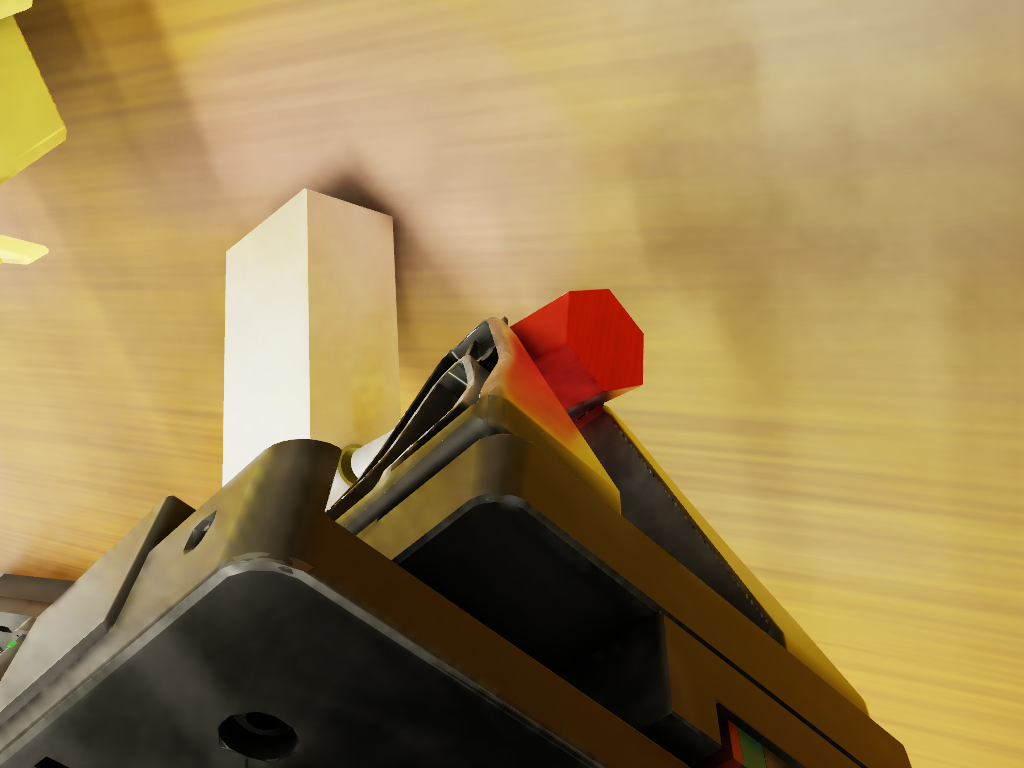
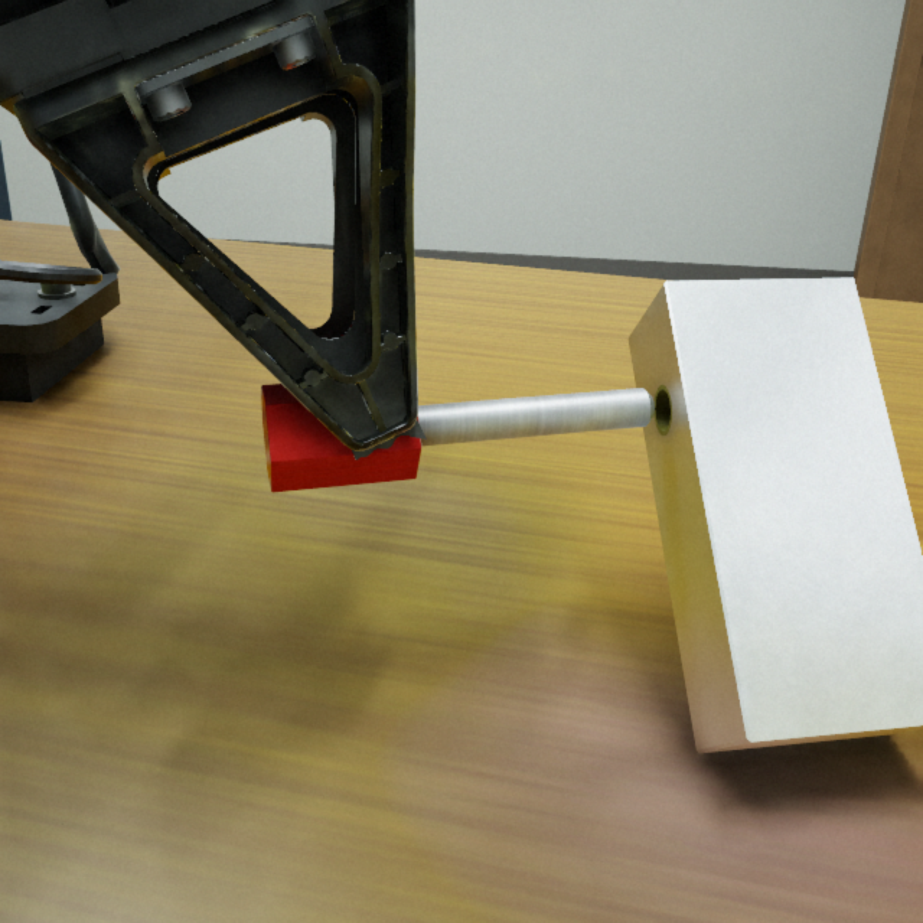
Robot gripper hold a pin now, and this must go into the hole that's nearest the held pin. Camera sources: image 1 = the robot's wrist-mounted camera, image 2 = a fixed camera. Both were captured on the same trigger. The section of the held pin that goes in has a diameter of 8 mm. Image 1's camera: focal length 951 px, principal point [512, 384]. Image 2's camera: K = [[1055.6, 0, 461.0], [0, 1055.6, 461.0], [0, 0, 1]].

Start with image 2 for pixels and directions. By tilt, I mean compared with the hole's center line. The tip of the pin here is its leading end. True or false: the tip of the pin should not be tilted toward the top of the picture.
True

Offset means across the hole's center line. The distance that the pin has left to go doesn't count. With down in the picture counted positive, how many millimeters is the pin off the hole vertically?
-1 mm

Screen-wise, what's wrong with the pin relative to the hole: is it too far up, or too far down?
It's too far up on the screen.

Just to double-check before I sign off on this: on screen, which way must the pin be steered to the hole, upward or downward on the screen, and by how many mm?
Downward, 1 mm

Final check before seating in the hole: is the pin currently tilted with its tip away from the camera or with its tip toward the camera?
It is tilted with its tip 3.2° away from the camera.
